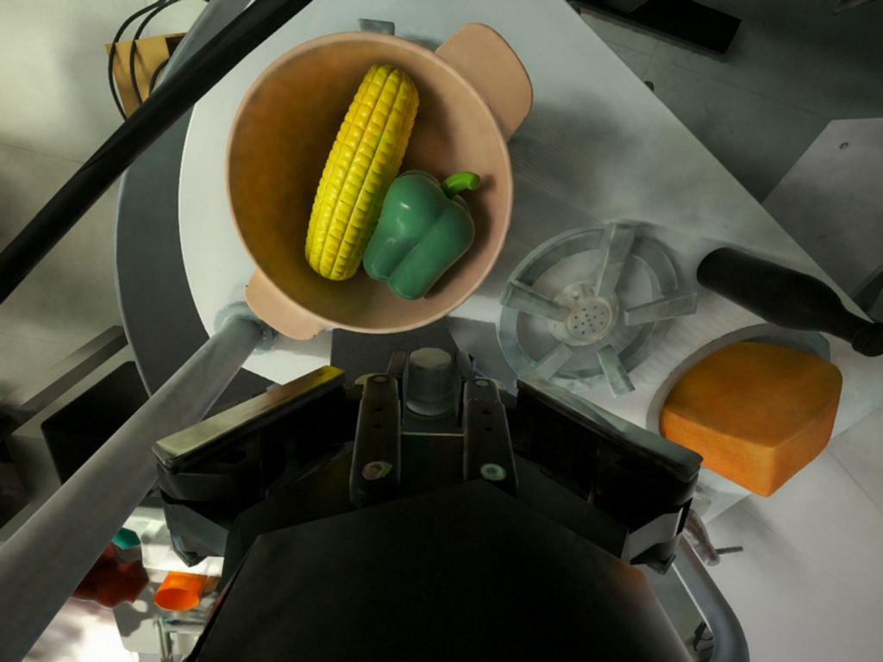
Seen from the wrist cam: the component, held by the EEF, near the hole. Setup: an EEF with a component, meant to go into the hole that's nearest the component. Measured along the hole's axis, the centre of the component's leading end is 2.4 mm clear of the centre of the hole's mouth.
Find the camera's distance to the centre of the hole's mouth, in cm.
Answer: 18.7 cm
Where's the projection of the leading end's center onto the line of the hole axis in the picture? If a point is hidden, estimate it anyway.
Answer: (429, 393)
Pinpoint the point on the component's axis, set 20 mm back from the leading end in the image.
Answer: (430, 364)
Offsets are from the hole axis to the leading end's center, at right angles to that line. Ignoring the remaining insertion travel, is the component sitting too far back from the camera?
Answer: No.
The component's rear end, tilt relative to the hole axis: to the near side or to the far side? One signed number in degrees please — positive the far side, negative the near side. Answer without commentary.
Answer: +1
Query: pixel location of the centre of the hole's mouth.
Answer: (430, 397)
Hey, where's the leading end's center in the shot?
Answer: (430, 399)
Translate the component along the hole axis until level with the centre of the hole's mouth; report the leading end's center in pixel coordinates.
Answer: (430, 403)
